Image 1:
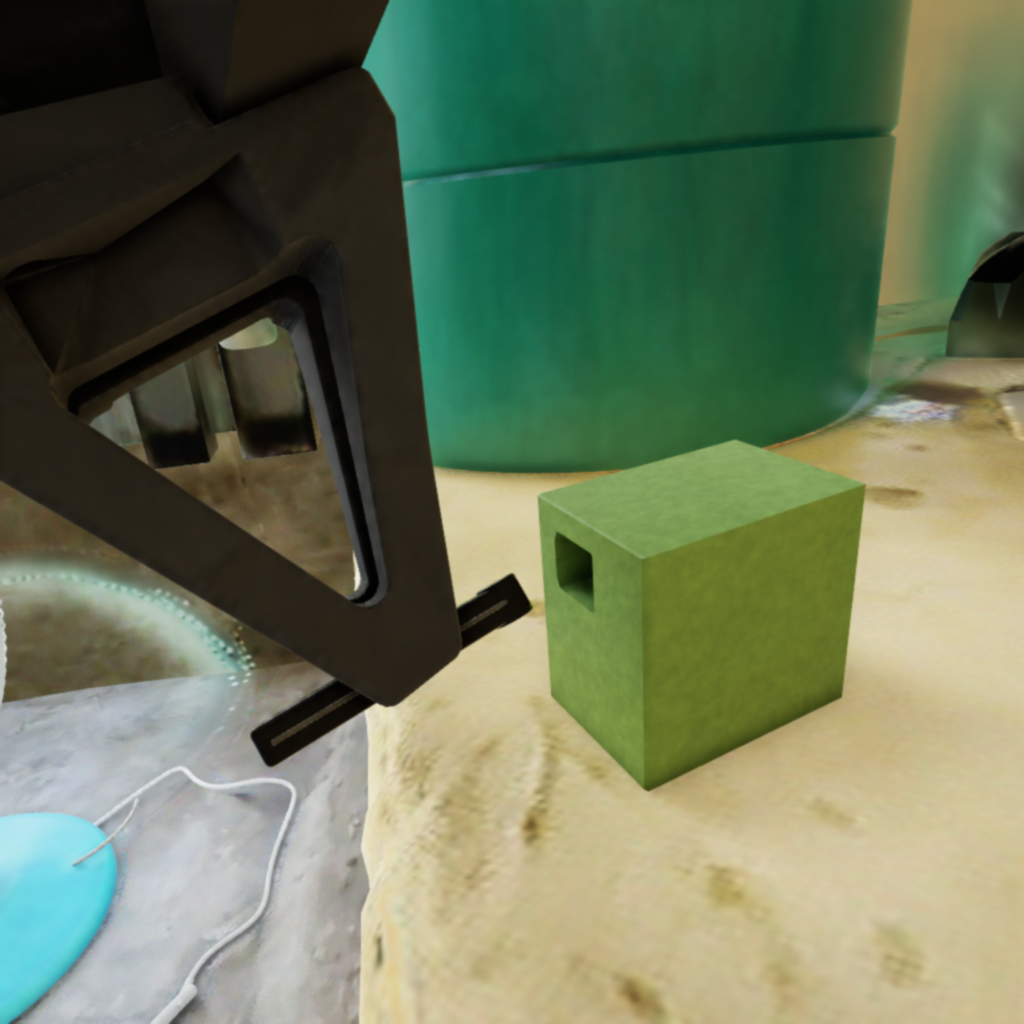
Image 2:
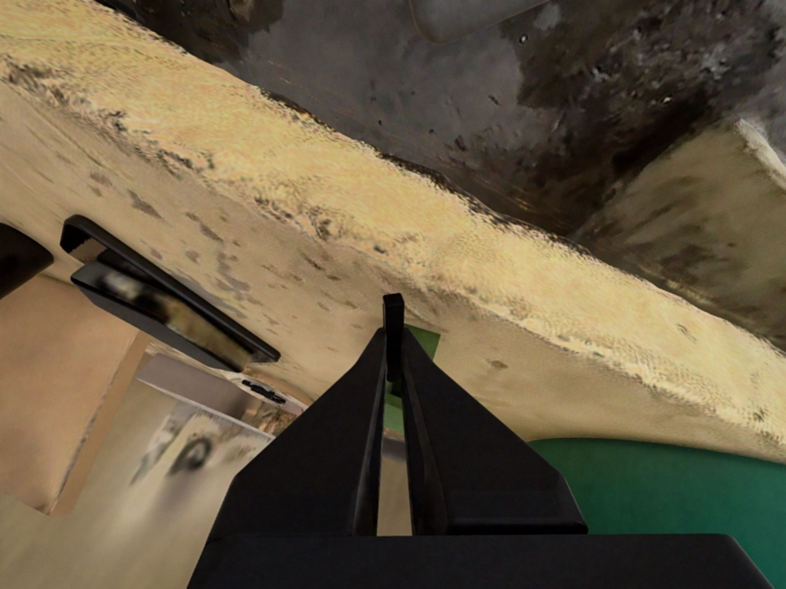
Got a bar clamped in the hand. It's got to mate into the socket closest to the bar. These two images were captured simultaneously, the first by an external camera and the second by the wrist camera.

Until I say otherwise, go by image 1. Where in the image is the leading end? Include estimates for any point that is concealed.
x=521, y=590
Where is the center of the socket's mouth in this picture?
x=573, y=570
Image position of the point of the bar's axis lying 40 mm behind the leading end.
x=299, y=724
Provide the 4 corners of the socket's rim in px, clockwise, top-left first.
x=553, y=529, x=592, y=554, x=594, y=614, x=557, y=585
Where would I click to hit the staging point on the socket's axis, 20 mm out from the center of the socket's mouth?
x=470, y=604
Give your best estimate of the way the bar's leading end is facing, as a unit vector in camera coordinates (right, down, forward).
[0.81, -0.45, 0.38]
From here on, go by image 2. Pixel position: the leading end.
x=393, y=375
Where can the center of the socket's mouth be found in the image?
x=399, y=384
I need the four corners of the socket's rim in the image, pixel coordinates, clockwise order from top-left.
x=392, y=370, x=415, y=378, x=408, y=400, x=383, y=391
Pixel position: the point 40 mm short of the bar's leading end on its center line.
x=393, y=311
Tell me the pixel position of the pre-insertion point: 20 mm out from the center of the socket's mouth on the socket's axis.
x=401, y=368
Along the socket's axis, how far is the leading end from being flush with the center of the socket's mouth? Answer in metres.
0.0119 m
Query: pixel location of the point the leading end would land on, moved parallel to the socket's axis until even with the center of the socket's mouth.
x=393, y=385
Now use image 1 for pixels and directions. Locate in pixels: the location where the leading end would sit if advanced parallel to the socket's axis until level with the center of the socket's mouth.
x=582, y=570
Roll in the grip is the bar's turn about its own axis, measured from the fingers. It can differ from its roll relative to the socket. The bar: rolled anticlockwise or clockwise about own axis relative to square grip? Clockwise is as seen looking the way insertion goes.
anticlockwise
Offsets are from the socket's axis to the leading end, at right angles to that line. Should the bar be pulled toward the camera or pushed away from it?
pushed
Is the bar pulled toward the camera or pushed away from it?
pulled
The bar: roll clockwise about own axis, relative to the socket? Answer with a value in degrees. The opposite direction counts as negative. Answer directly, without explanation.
-33
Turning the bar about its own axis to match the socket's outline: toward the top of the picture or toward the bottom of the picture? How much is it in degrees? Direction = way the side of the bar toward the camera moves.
down, 33 deg
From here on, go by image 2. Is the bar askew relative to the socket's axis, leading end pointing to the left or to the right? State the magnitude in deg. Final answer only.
right, 1 deg
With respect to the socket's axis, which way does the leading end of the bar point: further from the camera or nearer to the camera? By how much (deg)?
nearer, 12 deg
